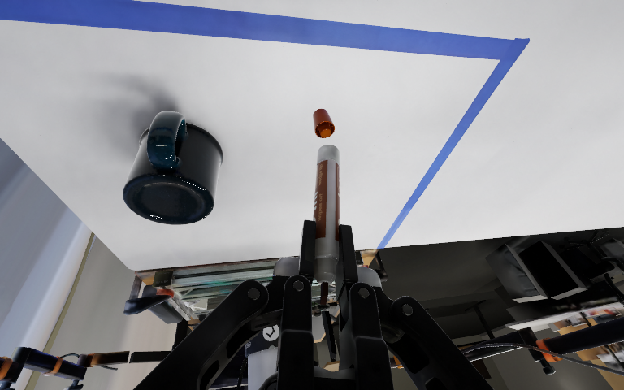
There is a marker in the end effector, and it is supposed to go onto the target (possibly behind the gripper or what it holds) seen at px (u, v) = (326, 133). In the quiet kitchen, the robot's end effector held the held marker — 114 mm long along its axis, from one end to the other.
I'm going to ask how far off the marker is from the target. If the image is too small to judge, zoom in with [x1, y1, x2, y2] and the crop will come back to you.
[280, 100, 380, 200]
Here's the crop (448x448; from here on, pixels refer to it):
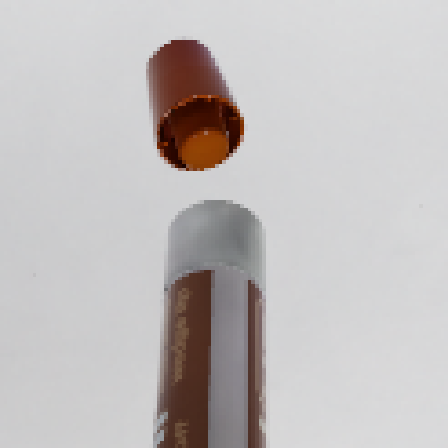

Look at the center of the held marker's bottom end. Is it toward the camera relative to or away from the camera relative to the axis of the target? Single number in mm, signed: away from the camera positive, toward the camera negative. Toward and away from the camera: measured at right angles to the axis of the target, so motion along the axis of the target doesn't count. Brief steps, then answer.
Leading end at (216, 238), target at (205, 150)
Gap along the axis ≈ 29.4 mm
Pushed straight on, it lands at (185, 138)
Its miss has a component of 18.5 px toward the camera
Scale that way ≈ 4.15 px/mm
Offset = 18.5 / 4.15 = 4.5 mm
Answer: -4.5

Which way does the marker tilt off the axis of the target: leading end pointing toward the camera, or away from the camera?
Away

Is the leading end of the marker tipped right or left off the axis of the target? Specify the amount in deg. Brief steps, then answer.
Leading end at (216, 238)
30 mm back along its center line: (212, 362)
If it were straight, that would be at (253, 361)
The difference has a component of 39.7 px left
At about 6.3 px/mm, that's 39.7 / 6.3 = 6.3 mm
Its tail end leans asin(6.3 / 30) = 12° that way, so its leading end points right
Answer: Right, 12 deg

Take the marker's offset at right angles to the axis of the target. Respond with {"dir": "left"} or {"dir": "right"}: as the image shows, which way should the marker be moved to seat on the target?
{"dir": "right"}

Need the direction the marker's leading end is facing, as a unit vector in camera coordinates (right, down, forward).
[0.06, -0.77, 0.64]
